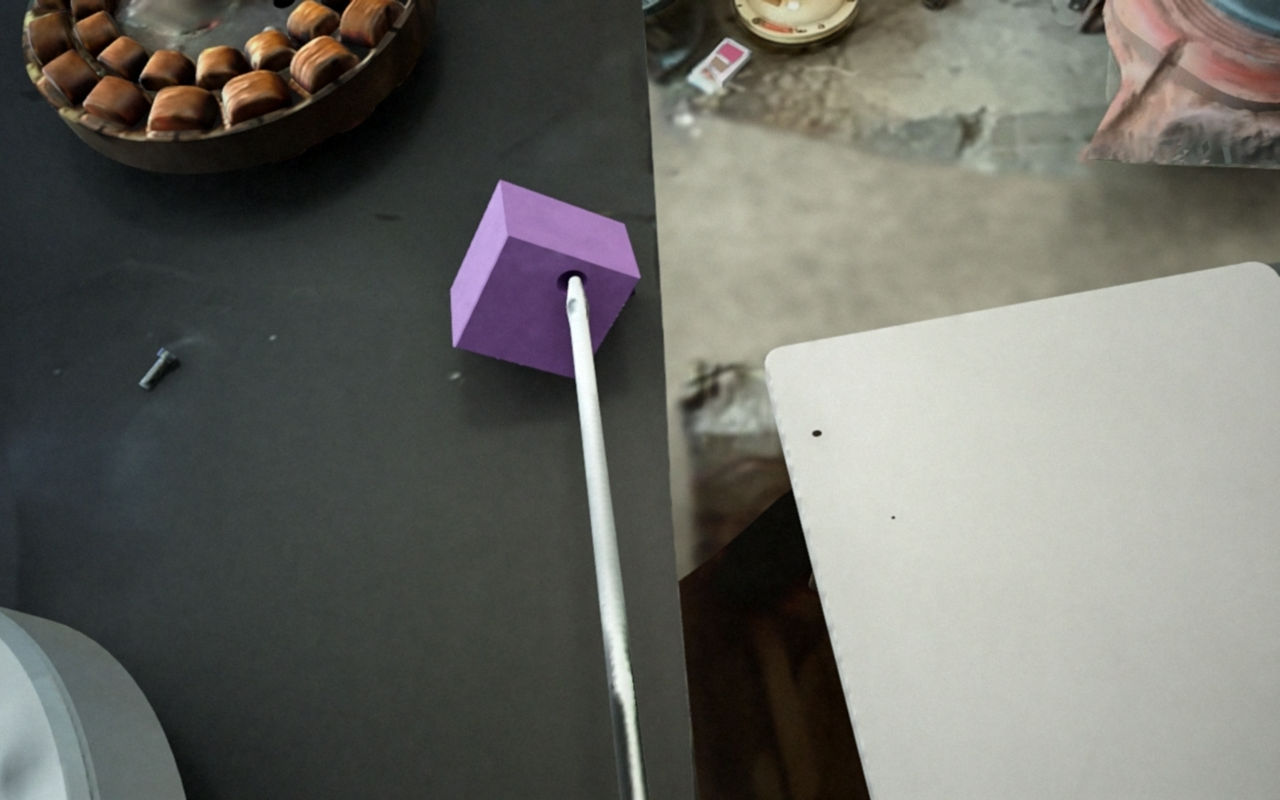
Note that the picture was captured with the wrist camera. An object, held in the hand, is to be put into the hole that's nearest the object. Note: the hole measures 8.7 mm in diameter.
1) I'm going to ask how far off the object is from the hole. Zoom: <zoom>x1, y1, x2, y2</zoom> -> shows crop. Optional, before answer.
<zoom>480, 200, 640, 360</zoom>
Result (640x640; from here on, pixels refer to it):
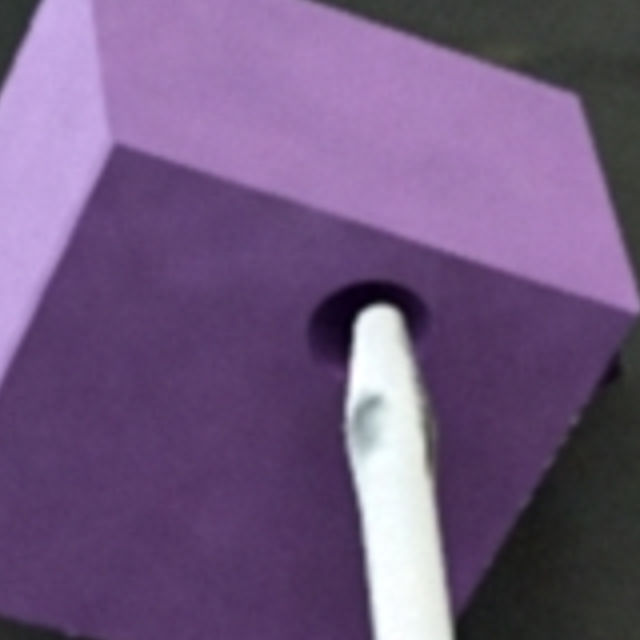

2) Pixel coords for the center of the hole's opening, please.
[370, 332]

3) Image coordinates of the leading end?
[380, 325]

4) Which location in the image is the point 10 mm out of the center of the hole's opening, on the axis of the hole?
[389, 422]

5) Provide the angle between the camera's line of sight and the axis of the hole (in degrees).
37°

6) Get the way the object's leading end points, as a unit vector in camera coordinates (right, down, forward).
[-0.12, -0.67, 0.73]

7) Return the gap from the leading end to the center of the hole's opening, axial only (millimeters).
4.1 mm

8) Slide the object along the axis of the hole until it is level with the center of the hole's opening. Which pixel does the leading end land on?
[372, 289]

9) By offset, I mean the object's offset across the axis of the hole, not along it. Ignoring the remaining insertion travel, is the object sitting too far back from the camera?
No.

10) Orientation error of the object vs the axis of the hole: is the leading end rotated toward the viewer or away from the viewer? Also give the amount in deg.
away, 2°

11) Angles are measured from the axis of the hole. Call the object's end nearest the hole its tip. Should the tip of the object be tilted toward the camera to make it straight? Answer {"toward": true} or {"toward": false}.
{"toward": true}
